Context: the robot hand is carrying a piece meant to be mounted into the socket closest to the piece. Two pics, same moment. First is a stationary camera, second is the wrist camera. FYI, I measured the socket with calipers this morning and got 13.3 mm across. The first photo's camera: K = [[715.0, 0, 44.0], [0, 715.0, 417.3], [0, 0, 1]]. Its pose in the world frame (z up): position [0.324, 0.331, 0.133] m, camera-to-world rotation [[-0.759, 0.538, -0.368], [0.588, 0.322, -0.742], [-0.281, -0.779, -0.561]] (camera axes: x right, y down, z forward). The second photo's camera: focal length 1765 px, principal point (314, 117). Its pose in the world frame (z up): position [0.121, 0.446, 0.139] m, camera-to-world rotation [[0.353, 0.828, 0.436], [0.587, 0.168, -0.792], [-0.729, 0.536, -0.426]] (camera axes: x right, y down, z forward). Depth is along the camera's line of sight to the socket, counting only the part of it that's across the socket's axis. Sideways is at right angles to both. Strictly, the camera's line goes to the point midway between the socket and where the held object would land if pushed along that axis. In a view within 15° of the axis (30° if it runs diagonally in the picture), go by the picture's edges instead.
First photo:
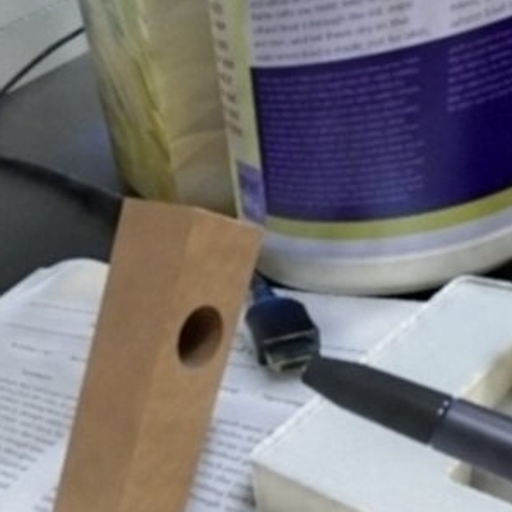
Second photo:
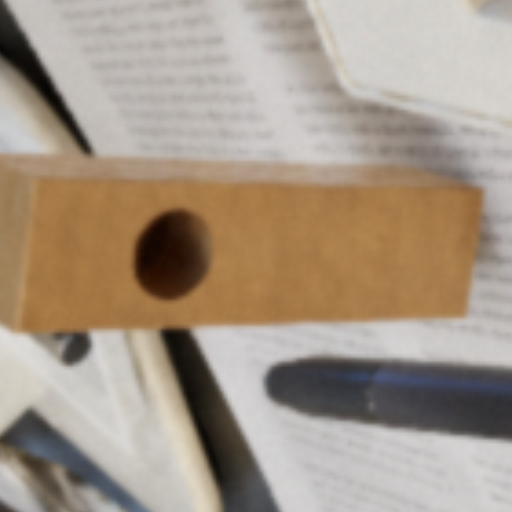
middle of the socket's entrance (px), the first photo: (200, 338)
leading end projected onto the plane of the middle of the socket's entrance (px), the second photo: (155, 322)
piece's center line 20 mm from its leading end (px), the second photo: (383, 392)
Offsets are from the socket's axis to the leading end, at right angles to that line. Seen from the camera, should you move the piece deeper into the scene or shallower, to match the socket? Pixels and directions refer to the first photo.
Deeper
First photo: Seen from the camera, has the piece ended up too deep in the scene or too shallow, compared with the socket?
Too shallow
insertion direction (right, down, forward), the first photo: [-0.59, -0.32, 0.74]
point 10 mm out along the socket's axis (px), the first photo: (240, 350)
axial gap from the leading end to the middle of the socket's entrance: 29.8 mm
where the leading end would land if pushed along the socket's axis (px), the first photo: (169, 324)
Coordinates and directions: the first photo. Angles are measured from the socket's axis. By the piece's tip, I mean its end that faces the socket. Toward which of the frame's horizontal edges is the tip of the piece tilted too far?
Toward the top edge
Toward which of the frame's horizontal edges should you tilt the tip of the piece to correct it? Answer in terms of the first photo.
Toward the bottom edge
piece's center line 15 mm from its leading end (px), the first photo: (397, 404)
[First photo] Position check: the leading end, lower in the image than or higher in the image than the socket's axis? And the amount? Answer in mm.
0.6 mm higher
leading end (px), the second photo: (273, 382)
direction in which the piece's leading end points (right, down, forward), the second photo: [-0.68, 0.05, 0.73]
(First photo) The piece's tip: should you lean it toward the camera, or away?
away
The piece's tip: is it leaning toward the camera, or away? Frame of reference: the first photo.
toward
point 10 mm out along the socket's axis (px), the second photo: (212, 271)
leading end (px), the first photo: (303, 367)
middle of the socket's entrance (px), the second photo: (174, 255)
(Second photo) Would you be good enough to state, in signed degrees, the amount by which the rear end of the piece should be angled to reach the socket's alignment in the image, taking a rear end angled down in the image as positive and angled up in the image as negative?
+14°
